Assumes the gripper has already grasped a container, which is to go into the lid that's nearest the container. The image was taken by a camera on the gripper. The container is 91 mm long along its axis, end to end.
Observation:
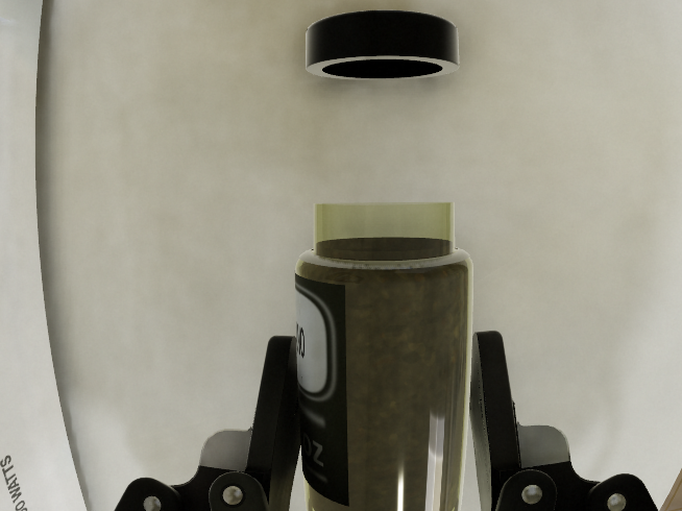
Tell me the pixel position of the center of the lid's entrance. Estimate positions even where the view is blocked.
[382, 70]
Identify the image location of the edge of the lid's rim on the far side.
[382, 78]
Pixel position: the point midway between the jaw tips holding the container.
[384, 343]
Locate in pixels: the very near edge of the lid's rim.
[382, 59]
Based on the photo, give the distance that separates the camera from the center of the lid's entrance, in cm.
13.2 cm
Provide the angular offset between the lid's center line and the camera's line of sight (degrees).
81.0°
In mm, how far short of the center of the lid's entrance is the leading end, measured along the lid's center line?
36.0 mm
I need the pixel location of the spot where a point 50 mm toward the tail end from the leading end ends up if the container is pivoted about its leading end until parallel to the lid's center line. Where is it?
[384, 382]
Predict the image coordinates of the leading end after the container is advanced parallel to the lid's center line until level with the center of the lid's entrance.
[382, 58]
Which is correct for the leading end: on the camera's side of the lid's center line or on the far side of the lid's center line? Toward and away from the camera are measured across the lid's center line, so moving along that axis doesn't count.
Camera's side
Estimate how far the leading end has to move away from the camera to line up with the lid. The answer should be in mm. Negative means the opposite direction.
18.9
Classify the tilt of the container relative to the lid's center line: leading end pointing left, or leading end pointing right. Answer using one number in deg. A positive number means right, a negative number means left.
-0.1
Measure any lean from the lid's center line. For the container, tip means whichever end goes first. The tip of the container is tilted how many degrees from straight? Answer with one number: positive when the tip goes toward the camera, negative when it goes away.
-6.9°
